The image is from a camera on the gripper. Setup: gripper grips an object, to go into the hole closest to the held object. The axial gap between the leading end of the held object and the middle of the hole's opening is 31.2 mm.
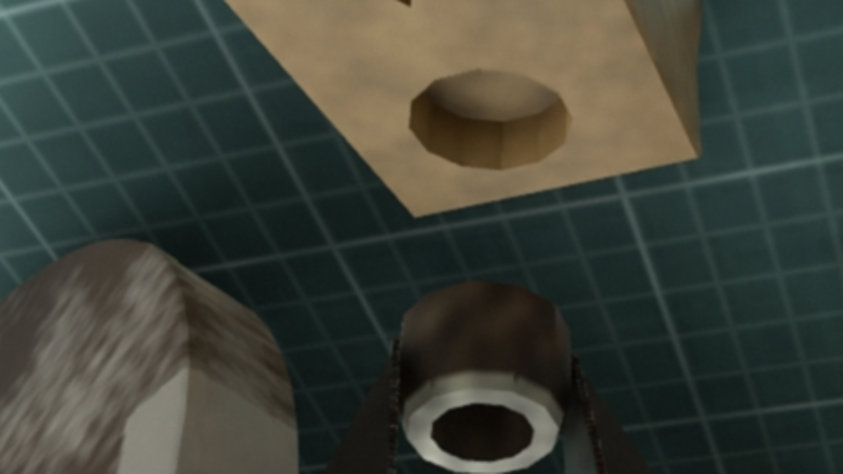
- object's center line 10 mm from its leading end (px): [483, 410]

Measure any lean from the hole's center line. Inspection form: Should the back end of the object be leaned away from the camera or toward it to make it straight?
The back end should be leaned 12.0° away from the camera.

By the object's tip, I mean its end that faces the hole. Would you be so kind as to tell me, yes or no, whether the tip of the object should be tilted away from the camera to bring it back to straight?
No
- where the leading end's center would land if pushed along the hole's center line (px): [491, 108]
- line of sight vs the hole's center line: 53.3 degrees
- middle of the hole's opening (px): [490, 122]
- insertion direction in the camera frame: [0.01, -0.91, 0.42]
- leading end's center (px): [484, 337]

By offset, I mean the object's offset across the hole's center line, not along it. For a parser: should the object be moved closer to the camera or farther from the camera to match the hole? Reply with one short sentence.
It should be moved farther from the camera.

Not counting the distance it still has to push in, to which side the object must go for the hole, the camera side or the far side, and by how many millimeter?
To the far side, 2.9 mm.
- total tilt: 12.0 degrees
